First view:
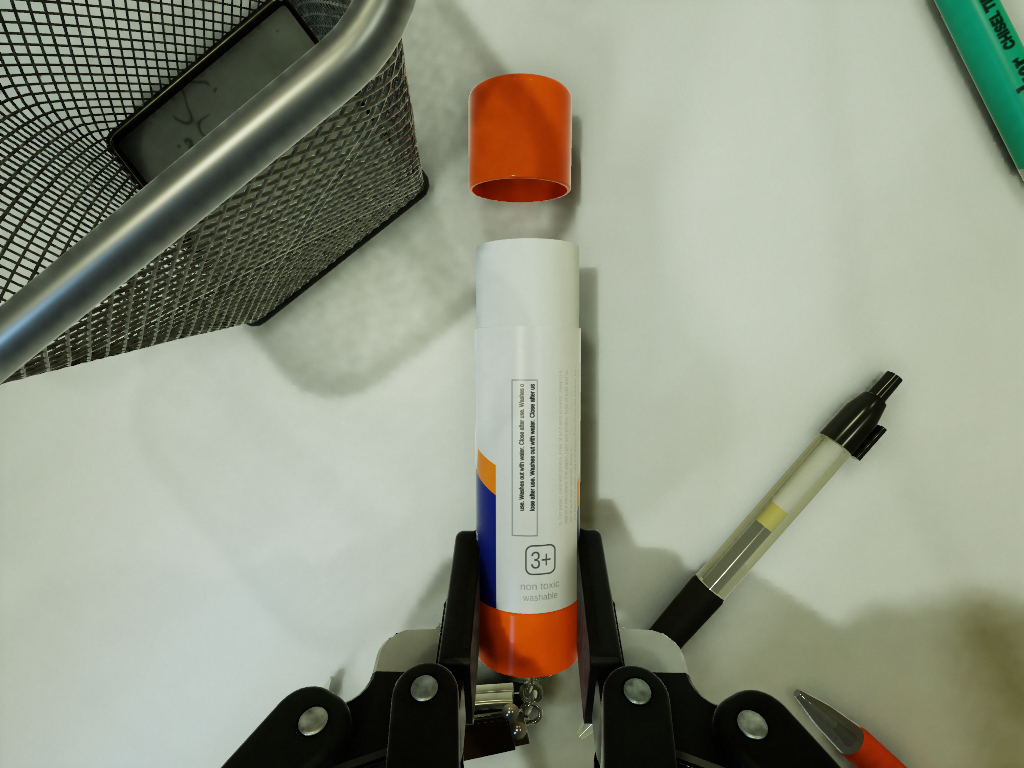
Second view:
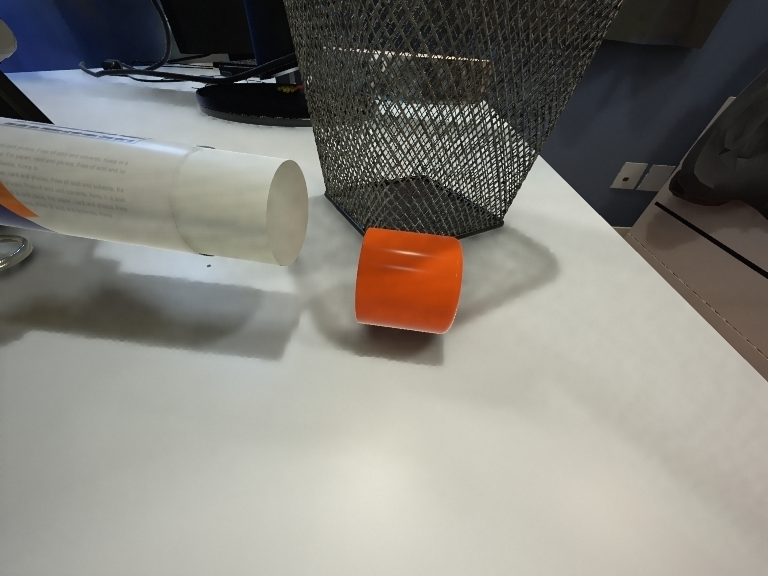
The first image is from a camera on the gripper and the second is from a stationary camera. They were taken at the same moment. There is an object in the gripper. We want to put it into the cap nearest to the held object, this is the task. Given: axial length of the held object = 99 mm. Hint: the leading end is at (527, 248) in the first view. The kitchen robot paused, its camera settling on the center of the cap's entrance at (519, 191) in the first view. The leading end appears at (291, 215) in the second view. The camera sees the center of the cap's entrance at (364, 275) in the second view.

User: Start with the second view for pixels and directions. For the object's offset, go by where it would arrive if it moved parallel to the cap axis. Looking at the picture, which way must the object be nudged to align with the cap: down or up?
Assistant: Down
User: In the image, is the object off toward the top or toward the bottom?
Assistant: Top
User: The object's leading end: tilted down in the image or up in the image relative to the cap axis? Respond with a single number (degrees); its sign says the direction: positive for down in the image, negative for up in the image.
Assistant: 2
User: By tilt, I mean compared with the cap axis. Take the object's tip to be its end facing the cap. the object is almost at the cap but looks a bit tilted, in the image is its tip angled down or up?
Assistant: its tip is angled down.
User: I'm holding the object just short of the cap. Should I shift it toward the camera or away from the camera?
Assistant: I should shift it away from the camera.
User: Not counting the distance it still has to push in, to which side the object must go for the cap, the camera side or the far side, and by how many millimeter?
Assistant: To the far side, 11.9 mm.
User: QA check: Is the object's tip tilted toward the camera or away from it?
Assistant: The tip is tilted 2° away from the camera.
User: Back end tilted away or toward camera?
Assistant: toward
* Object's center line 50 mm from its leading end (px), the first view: (527, 454)
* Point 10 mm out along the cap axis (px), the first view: (519, 229)
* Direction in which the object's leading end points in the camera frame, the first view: [0.00, -1.00, -0.05]
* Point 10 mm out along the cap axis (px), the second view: (330, 271)
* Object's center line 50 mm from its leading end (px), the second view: (94, 186)
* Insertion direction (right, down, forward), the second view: [0.99, 0.13, -0.06]
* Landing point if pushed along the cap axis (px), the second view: (363, 223)
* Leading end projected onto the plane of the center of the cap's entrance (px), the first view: (528, 172)
